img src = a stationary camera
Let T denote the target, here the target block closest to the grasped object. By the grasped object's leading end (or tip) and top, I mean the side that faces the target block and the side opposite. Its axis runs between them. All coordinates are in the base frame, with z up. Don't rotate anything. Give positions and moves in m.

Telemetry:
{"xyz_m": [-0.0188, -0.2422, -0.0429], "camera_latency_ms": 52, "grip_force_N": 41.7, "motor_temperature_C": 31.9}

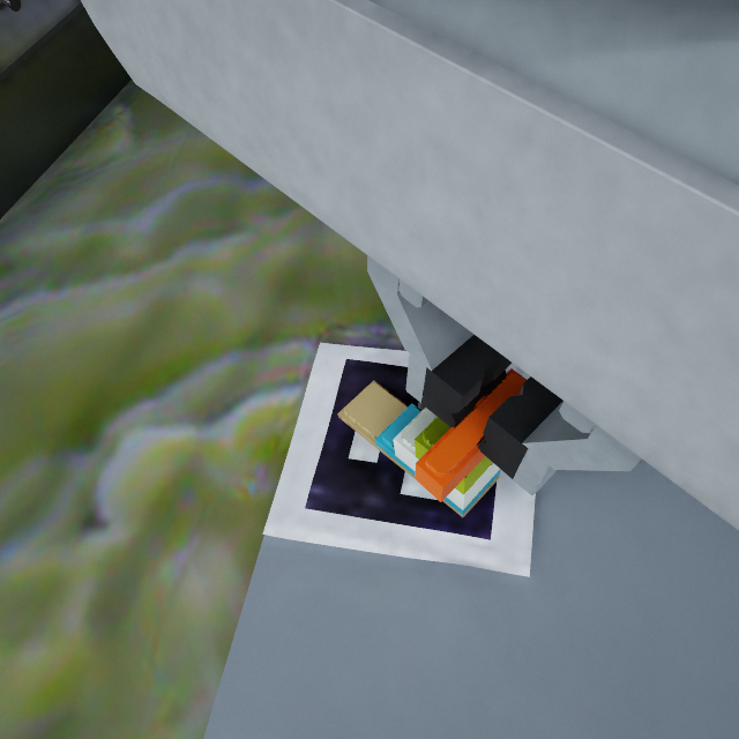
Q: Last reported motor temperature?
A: 31.9 C
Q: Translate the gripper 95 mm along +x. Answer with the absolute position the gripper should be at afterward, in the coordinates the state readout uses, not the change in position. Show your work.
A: Now at [-0.0188, -0.2422, -0.0429]
Move by [0.0950, 0.0000, 0.0000]
x: -0.0188 + 0.0950 = 0.0762
y: -0.2422 + 0.0000 = -0.2422
z: -0.0429 + 0.0000 = -0.0429
Answer: [0.0762, -0.2422, -0.0429]
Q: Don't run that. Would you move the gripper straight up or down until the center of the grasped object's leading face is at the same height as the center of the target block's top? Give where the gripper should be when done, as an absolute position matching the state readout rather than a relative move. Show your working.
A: Now at [-0.0188, -0.2422, -0.0429]
Move by [0.0000, 0.0000, -0.0045]
x: -0.0188 + 0.0000 = -0.0188
y: -0.2422 + 0.0000 = -0.2422
z: -0.0429 - 0.0045 = -0.0474
Answer: [-0.0188, -0.2422, -0.0474]
